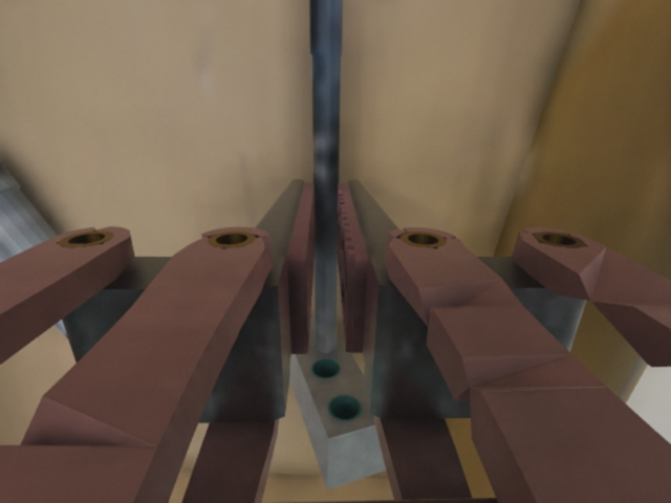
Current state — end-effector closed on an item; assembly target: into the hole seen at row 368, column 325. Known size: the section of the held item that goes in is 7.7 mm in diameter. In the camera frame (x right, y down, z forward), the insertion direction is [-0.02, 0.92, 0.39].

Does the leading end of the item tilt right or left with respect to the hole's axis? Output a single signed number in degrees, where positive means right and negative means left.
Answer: 0.7
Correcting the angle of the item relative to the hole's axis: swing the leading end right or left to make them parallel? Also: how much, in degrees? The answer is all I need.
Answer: 0.7° left
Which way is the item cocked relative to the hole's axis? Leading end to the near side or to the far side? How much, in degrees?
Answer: 0.3° to the near side
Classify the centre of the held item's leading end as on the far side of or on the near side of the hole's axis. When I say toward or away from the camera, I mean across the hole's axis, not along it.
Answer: Far side
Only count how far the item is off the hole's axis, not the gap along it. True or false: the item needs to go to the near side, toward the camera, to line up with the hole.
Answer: True
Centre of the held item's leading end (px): (325, 347)
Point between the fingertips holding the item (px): (325, 214)
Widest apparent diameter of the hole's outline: 25 px
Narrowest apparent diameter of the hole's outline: 17 px
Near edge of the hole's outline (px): (325, 377)
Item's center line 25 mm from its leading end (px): (325, 286)
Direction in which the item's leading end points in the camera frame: [-0.01, 0.92, 0.38]
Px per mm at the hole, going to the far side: 2.0
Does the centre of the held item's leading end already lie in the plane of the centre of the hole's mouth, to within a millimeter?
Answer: Yes
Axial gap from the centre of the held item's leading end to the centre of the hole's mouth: 0.5 mm
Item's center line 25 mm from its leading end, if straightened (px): (326, 286)
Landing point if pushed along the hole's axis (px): (325, 348)
